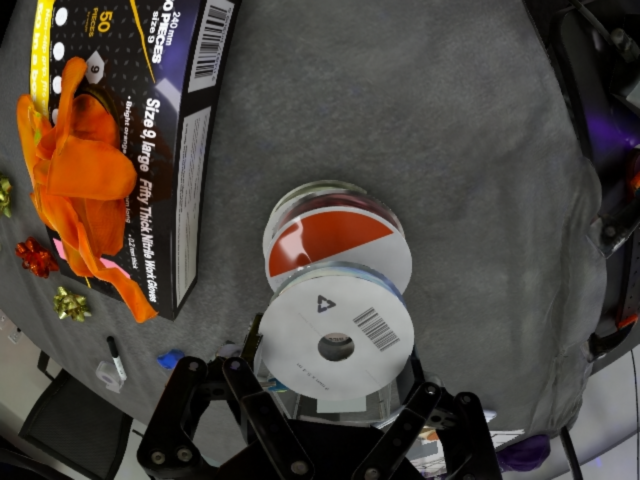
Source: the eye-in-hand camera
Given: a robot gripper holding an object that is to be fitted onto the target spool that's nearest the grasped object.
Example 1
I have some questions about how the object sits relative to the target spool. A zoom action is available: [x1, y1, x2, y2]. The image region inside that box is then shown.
[190, 170, 450, 430]
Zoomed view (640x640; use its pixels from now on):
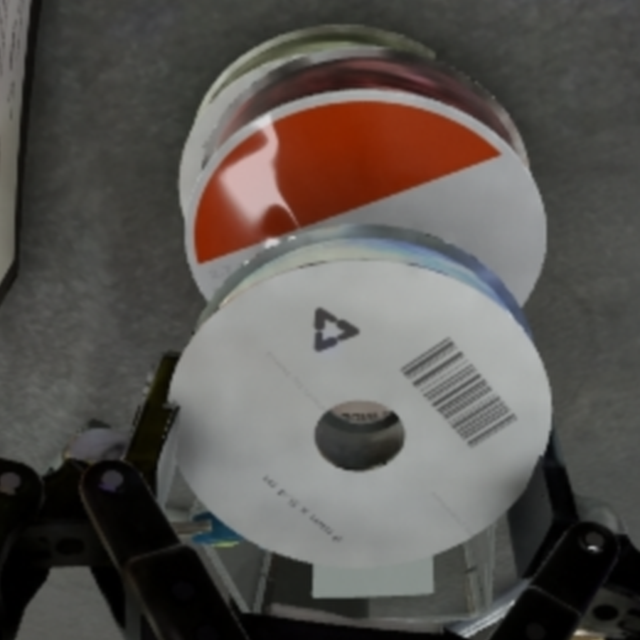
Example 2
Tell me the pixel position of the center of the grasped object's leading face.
[361, 387]
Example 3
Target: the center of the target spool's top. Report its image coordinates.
[365, 256]
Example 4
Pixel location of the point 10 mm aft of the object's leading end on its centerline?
[362, 412]
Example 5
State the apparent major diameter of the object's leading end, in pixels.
348
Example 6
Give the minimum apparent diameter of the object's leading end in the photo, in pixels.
290
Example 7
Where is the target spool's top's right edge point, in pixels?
[545, 257]
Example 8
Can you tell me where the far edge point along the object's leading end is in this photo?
[359, 515]
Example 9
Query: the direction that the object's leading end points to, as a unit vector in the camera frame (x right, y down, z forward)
[0.04, -0.29, 0.96]
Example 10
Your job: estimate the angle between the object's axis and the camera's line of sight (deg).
33
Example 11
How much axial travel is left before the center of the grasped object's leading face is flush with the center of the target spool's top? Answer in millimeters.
40.8 mm
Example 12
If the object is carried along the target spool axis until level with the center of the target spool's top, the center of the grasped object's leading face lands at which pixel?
[364, 274]
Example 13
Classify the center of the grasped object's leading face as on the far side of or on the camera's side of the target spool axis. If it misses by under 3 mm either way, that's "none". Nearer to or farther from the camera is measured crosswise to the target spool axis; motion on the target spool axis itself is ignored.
Far side
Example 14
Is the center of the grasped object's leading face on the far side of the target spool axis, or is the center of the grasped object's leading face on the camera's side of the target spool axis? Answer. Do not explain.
Far side
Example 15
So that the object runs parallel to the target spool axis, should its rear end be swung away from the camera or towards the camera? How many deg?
16 deg away
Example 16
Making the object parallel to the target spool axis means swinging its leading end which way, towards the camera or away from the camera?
Towards
